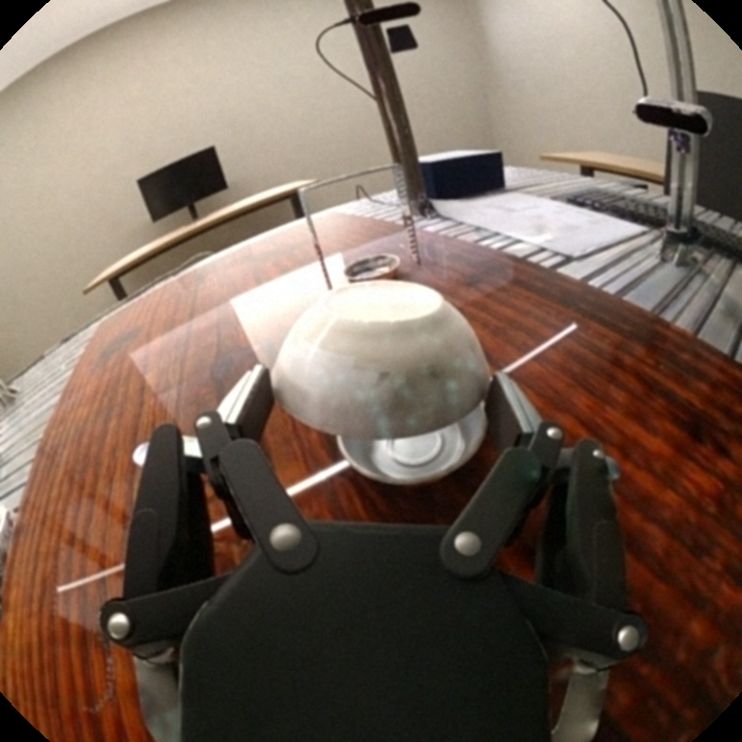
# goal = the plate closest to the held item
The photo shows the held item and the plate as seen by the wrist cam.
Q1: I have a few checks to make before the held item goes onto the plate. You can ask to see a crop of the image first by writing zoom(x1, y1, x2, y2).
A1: zoom(230, 250, 550, 570)
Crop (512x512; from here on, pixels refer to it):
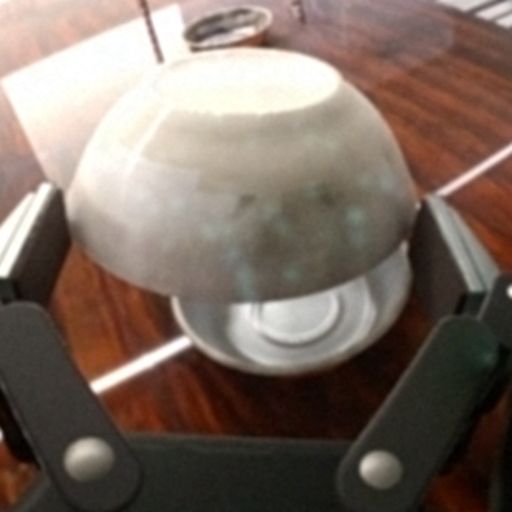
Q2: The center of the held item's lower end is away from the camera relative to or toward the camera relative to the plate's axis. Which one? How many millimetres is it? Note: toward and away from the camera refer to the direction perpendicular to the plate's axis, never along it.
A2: Away, 8 mm
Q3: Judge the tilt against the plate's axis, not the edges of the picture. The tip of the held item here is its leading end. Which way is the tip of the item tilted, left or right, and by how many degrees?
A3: Left, 12 degrees
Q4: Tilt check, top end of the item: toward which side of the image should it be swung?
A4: Left
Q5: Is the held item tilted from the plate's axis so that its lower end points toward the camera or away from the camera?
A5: Toward
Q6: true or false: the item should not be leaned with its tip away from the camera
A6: false
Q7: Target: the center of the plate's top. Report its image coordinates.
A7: [288, 266]
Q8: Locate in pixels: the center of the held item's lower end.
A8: [243, 183]
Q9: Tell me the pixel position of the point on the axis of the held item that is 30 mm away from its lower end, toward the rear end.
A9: [243, 84]
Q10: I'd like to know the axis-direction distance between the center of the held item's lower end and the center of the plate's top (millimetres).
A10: 29 mm
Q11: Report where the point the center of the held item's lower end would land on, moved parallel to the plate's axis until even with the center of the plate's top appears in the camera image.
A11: [260, 254]
